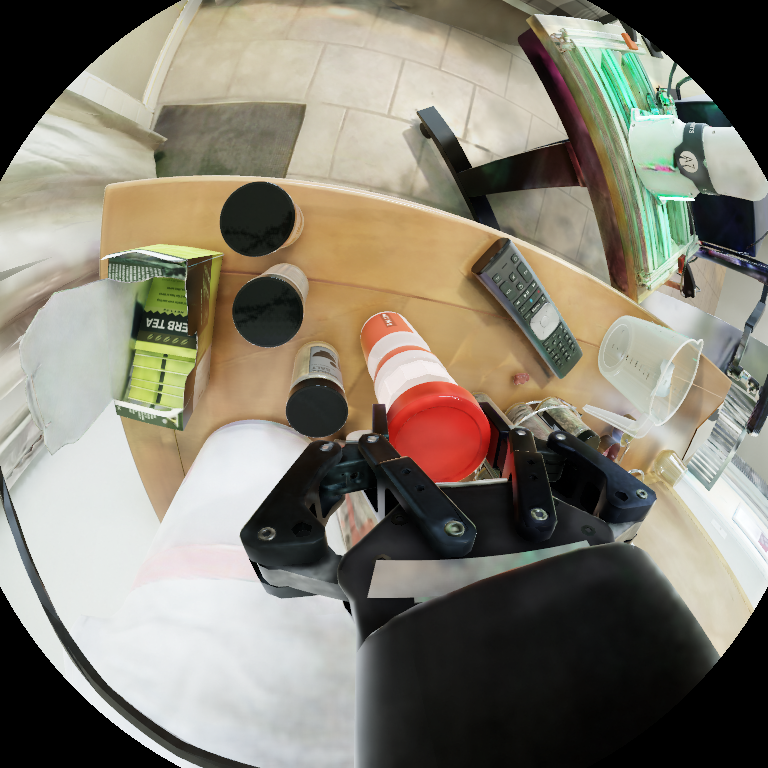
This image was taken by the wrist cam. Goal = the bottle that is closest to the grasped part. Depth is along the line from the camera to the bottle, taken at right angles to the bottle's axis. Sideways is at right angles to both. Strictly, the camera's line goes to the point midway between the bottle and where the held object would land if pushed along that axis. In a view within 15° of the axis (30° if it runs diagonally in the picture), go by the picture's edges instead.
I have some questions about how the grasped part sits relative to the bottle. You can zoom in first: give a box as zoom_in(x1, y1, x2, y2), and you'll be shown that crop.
zoom_in(340, 320, 510, 490)
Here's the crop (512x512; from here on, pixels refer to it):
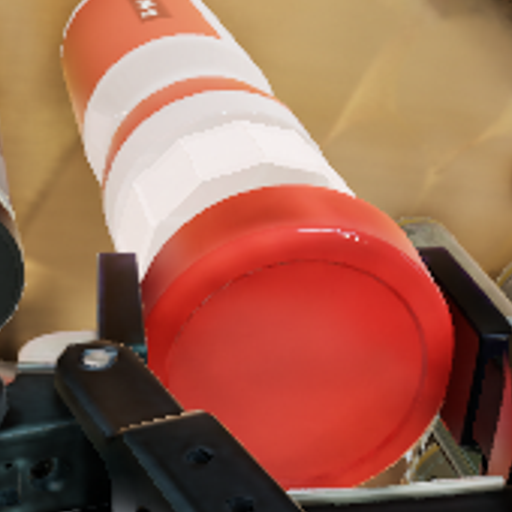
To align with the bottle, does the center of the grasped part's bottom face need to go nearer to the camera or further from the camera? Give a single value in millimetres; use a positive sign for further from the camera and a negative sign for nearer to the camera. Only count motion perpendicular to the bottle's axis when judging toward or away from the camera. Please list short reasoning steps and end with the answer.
Leading end at (283, 324), bottle at (254, 267)
Gap along the axis ≈ 16.2 mm
Pushed straight on, it lands at (256, 275)
Its miss has a component of 7.8 px further from the camera
Scale that way ≈ 4.0 px/mm
Offset = 7.8 / 4.0 = 2.0 mm
Final answer: -2.0
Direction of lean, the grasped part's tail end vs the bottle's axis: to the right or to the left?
Left
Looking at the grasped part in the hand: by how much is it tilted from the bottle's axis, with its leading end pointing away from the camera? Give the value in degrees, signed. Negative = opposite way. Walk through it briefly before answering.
If it were straight, the grasped part would be seen about 43° from end-on
It's seen about 30° from end-on
Its tail end leans 43 - 30 = 13° nearer to the camera, so its leading end points further from the camera
Final answer: +13
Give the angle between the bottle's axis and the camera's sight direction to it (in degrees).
38°
